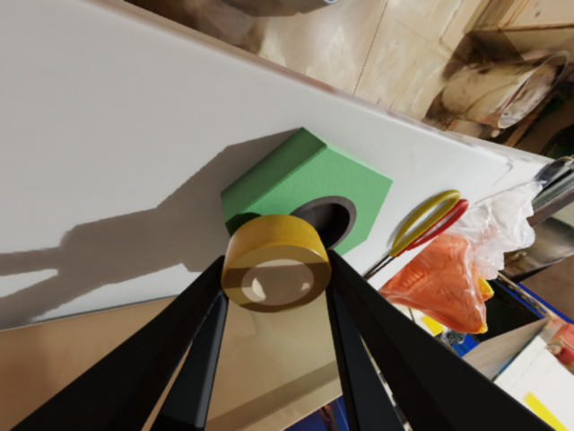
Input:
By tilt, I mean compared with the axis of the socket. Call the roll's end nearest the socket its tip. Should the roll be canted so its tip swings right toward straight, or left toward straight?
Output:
Left

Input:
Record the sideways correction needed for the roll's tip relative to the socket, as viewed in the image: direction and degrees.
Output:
Left, 9.4°

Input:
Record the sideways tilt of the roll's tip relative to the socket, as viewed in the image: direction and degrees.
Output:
Right, 9.4°

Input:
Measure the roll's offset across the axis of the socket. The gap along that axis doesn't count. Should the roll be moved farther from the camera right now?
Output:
Yes

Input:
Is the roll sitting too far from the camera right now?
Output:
No

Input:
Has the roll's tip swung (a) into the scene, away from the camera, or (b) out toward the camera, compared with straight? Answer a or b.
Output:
a

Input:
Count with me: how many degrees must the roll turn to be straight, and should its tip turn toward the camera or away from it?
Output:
13.8 degrees, toward the camera.

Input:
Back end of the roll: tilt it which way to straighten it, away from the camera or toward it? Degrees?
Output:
Away from the camera, 13.8°

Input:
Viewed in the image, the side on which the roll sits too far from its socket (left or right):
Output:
Left

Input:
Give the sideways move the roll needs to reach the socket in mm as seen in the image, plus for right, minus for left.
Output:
+23 mm

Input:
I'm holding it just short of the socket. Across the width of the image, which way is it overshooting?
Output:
To the left.
